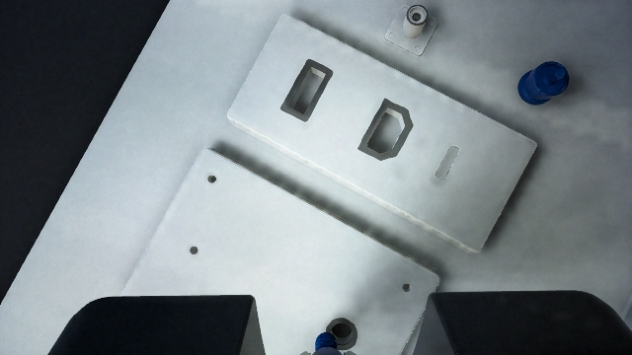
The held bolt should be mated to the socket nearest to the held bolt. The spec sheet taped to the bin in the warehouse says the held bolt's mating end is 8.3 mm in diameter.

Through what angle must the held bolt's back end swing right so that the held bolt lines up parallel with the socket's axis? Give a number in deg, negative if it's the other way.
-4

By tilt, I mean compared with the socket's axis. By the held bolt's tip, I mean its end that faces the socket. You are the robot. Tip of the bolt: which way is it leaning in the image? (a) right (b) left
b

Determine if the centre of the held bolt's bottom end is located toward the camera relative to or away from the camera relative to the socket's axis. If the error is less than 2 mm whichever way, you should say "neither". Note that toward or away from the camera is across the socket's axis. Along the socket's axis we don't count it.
away

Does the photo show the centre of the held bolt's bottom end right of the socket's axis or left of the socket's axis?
left

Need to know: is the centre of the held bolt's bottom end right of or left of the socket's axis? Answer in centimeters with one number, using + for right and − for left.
-0.57

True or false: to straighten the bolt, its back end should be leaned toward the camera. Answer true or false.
true

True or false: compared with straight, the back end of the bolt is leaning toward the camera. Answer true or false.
false
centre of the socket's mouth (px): (341, 334)
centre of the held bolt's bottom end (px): (326, 342)
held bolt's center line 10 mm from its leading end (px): (326, 352)
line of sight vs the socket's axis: 16 deg
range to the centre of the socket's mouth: 19.0 cm
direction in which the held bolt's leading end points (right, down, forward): [0.00, -0.03, 1.00]
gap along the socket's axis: 0.42 cm
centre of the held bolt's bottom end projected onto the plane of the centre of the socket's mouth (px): (326, 338)
